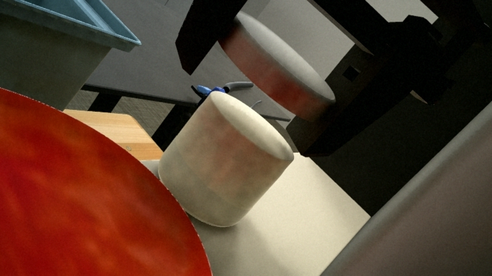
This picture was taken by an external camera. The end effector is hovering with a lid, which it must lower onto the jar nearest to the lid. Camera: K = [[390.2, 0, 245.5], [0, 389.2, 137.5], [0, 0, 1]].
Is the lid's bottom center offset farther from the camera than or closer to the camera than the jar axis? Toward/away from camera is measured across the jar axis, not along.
Closer
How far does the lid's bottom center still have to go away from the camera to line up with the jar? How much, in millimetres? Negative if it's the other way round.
9.5
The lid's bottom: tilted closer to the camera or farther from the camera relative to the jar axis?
Farther
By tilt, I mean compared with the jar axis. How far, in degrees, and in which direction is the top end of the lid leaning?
2° to the right
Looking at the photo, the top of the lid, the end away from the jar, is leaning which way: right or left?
right
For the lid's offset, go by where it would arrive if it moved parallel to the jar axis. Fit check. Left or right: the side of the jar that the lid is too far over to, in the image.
Left
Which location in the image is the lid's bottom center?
(269, 74)
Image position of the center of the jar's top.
(253, 124)
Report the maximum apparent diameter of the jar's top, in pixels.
107 px
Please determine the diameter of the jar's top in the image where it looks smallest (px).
26 px
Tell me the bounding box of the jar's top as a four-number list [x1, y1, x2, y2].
[211, 90, 294, 160]
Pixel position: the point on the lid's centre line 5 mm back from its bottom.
(278, 63)
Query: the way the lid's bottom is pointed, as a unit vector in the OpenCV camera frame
[-0.63, 0.69, 0.36]
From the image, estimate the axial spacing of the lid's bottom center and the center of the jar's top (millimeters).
19.0 mm
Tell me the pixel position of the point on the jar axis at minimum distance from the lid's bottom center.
(286, 84)
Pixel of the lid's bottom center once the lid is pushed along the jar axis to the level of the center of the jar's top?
(234, 117)
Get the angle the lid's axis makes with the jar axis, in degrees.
6 degrees
